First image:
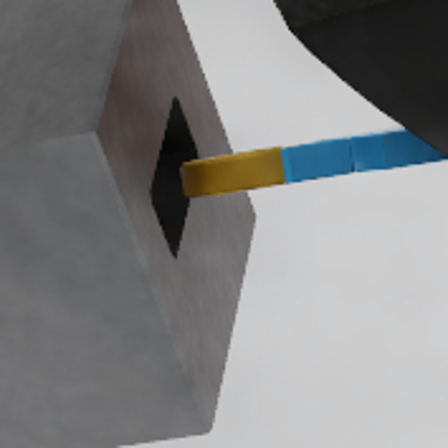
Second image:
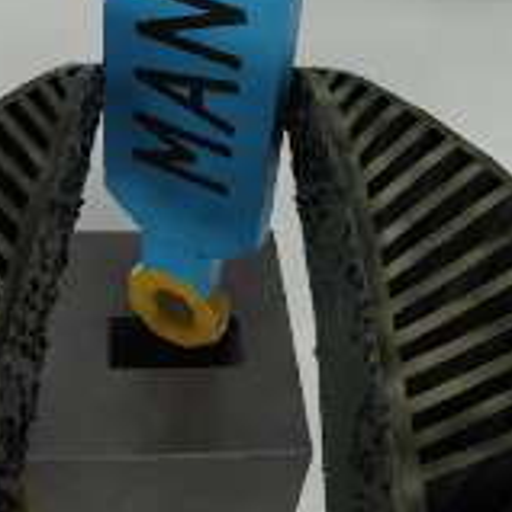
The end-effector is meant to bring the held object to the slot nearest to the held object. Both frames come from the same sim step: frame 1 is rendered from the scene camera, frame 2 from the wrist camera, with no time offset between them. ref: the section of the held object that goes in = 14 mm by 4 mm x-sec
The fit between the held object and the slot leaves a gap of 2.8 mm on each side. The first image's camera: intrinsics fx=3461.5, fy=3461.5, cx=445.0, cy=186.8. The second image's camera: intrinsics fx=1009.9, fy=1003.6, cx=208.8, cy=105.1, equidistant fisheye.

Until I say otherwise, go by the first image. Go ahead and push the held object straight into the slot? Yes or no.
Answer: No. Roll the held object 33 degrees counterclockwise, as seen from its back end. Then slide it straight in.
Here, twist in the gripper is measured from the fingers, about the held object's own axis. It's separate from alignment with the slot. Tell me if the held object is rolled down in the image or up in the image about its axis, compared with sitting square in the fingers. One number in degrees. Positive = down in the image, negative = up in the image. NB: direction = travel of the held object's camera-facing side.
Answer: -28
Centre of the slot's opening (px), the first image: [175, 176]
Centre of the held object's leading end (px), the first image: [189, 179]
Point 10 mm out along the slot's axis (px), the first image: [260, 162]
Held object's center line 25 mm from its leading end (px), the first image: [406, 145]
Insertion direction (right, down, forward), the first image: [-0.96, 0.16, 0.22]
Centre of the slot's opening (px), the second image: [173, 341]
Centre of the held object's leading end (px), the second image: [176, 332]
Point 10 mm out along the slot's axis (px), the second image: [176, 298]
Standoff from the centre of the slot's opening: 1.5 mm
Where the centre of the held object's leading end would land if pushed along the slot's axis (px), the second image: [175, 338]
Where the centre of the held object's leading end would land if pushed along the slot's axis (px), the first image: [176, 181]
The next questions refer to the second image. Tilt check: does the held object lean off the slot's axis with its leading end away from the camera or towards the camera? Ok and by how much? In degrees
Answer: Towards, 1 degree
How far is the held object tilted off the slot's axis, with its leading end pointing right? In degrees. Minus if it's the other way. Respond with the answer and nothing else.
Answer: 0
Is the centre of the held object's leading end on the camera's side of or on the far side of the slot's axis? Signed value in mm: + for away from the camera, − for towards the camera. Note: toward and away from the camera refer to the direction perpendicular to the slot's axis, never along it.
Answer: +0.6
